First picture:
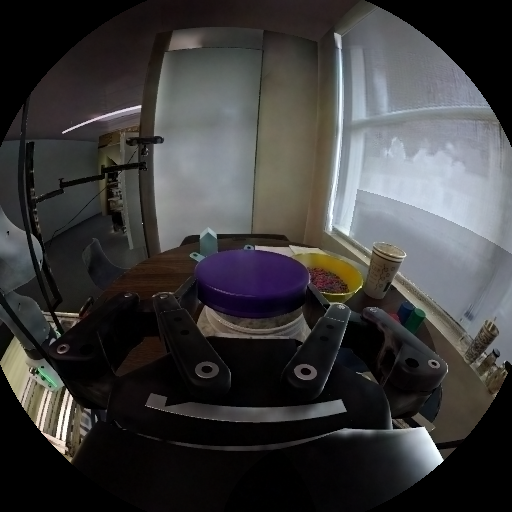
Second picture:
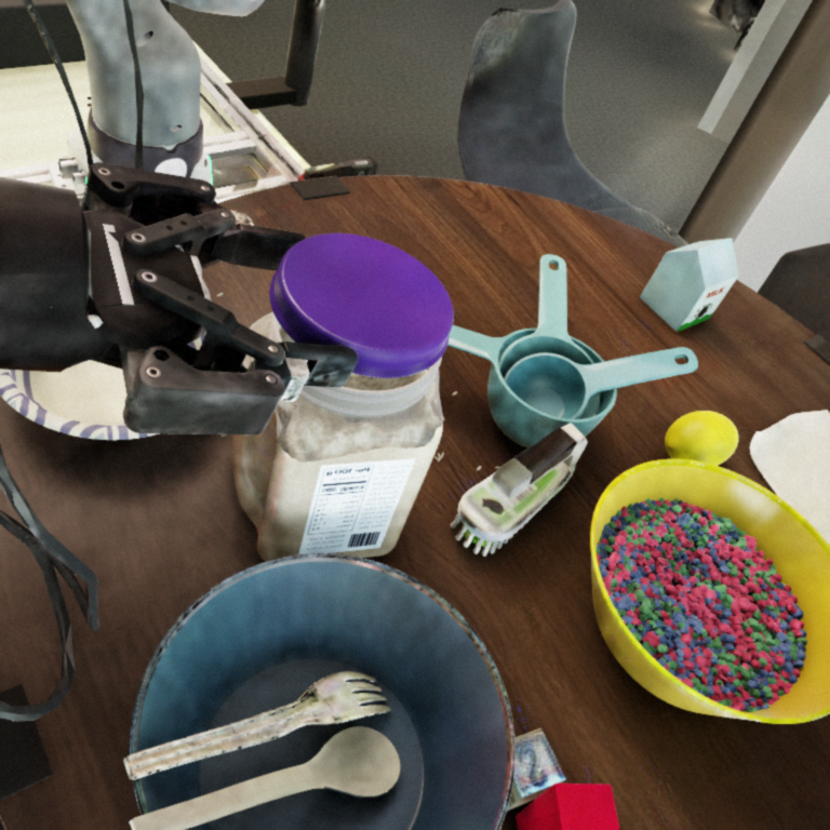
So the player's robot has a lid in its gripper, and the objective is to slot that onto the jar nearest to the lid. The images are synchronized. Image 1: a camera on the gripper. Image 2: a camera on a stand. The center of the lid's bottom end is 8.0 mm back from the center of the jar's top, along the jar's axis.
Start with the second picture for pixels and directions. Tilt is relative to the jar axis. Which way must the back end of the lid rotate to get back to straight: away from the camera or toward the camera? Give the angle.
Toward the camera, 3°
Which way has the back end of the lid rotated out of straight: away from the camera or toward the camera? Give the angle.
Away from the camera, 3°
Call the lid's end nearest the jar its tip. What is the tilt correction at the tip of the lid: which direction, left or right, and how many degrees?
Right, 5°
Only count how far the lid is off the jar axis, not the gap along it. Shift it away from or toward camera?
Toward
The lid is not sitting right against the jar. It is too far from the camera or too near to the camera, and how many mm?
Too far from the camera, by 5.5 mm.
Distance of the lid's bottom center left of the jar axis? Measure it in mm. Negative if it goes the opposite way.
1.8
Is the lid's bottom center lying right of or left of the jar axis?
Left
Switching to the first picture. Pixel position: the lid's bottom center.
[251, 282]
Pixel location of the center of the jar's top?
[258, 291]
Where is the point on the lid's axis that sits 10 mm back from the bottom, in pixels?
[252, 271]
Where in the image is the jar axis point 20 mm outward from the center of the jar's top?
[259, 271]
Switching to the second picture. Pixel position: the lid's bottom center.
[361, 310]
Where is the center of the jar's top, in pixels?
[360, 329]
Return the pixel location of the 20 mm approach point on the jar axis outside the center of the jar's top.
[367, 300]
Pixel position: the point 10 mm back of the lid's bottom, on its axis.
[367, 295]
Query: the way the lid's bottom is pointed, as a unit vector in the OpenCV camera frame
[-0.32, 0.65, 0.69]
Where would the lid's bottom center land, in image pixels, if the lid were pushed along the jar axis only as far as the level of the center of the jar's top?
[358, 322]
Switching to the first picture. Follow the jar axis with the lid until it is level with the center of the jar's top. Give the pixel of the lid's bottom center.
[251, 290]
